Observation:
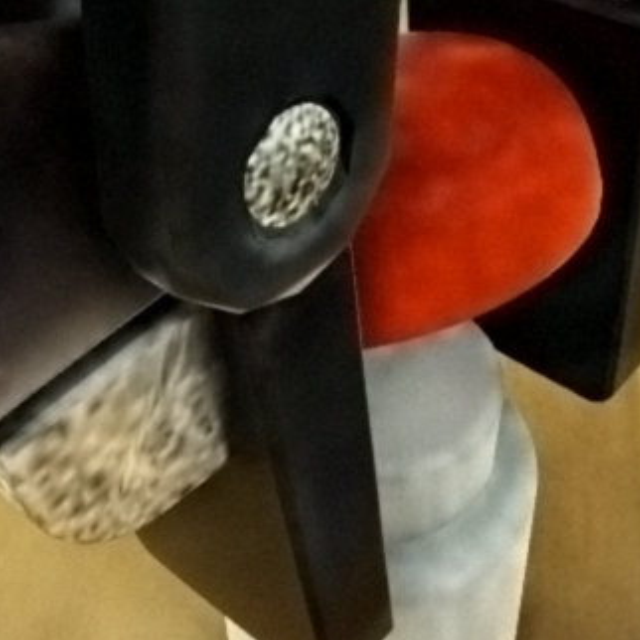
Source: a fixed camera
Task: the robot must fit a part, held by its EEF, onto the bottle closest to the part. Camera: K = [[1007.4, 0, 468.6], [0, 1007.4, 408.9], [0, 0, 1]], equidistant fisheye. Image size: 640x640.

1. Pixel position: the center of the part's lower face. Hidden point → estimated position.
(388,230)
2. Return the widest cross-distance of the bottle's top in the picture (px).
265 px
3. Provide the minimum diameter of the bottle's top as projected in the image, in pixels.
197 px
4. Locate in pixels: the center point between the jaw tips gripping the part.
(418,450)
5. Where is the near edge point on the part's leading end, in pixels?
(371,355)
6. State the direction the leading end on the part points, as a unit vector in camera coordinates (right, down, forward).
[0.20, 0.77, 0.61]
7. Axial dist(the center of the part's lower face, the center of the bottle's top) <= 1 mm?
No
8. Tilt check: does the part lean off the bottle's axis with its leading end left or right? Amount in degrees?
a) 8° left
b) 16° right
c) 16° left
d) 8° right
b
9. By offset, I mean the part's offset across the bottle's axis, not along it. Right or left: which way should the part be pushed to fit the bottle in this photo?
It should be pushed to the left.
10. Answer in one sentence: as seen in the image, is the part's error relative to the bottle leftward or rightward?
Its error is rightward.
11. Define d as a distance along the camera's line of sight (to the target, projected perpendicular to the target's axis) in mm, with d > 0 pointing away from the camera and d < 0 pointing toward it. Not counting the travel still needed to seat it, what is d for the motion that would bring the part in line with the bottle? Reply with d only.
2.6
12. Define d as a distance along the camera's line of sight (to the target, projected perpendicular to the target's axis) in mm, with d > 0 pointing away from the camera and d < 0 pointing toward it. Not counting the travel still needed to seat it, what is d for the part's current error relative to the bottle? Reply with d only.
-2.6
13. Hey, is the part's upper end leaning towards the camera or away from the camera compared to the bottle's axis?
Away
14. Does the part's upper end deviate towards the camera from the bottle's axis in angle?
No
